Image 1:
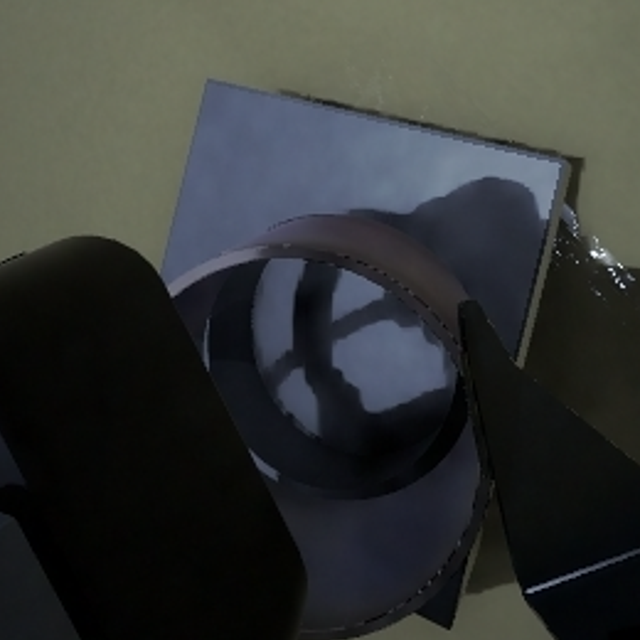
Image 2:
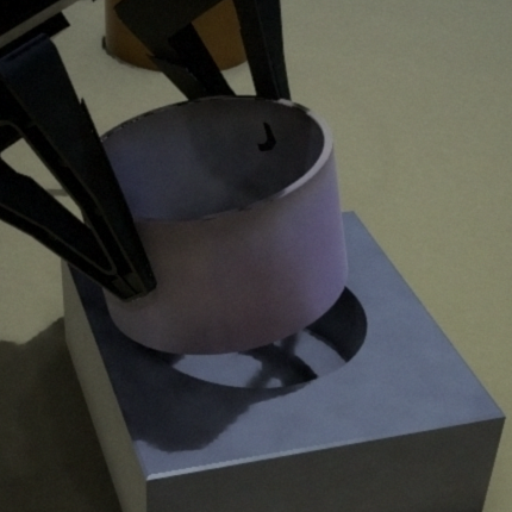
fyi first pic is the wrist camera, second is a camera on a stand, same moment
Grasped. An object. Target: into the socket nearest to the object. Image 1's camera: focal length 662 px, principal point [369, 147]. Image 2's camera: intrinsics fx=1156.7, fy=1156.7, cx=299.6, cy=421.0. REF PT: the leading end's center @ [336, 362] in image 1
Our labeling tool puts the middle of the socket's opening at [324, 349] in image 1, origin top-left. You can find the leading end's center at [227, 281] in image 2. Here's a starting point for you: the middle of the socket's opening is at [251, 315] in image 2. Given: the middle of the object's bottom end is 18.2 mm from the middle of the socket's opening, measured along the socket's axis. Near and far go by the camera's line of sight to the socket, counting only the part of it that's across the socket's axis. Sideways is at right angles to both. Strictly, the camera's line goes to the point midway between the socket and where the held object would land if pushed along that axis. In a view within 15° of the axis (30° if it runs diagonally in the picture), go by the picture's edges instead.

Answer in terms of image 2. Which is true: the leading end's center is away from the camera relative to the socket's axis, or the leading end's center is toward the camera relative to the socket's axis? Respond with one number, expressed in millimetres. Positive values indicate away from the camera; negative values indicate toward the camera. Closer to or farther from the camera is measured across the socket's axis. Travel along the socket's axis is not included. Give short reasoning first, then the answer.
Image 2: leading end at [227, 281], socket at [251, 315]
Image 1: leading end at [336, 362], socket at [324, 349]
Let g be the gap along the axis, d the offset away from image 2's camera, and s the offset to the right in image 2
s ≈ -8.8 mm
In image 2 it looks 10.9 mm out along the axis: 0.82 g + 0.57 d + 0.01 s = 10.9
In image 1 it looks -1.3 mm out along the axis: 0.44 g + 0.81 d + 0.4 s = -1.3
Solving: g = 18.5 mm, d = -7.3 mm
Final answer: -7.3
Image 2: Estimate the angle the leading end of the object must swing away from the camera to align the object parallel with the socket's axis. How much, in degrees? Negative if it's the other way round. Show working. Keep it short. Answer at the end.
Leading end at [227, 281]
30 mm back along its center line: [212, 204]
If it were straight, that would be at [231, 203]
The difference has a component of 0.4 px toward the camera
At about 1.55 px/mm, that's 0.4 / 1.55 = 0.3 mm
Its tail end leans asin(0.3 / 30) = 1° that way, so its leading end points away from the camera
Final answer: -1
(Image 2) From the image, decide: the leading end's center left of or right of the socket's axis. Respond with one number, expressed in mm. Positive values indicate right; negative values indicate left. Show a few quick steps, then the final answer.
Leading end at [227, 281], socket at [251, 315]
Gap along the axis ≈ 18.2 mm
Pushed straight in, it lands at [225, 325]
Its miss has a component of 25.1 px left
Scale that way ≈ 2.85 px/mm
Offset = 25.1 / 2.85 = 8.8 mm
Final answer: -8.8
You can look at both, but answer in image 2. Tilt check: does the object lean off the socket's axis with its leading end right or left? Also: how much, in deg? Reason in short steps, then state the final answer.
Leading end at [227, 281]
30 mm back along its center line: [212, 204]
If it were straight, that would be at [231, 203]
The difference has a component of 18.9 px left
At about 3.11 px/mm, that's 18.9 / 3.11 = 6.1 mm
Its tail end leans asin(6.1 / 30) = 12° that way, so its leading end points right
Final answer: right, 12°
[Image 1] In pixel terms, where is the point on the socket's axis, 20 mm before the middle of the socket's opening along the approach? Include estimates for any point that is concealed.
[296, 364]
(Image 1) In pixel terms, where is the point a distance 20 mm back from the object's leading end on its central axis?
[319, 391]
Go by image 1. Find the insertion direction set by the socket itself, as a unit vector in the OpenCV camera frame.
[0.33, 0.07, 0.94]
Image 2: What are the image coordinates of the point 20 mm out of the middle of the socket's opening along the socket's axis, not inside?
[254, 267]
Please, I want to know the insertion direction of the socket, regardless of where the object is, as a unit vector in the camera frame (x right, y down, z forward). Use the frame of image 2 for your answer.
[-0.08, 0.77, 0.64]
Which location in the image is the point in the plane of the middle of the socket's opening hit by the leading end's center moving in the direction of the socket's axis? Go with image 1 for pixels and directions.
[358, 348]
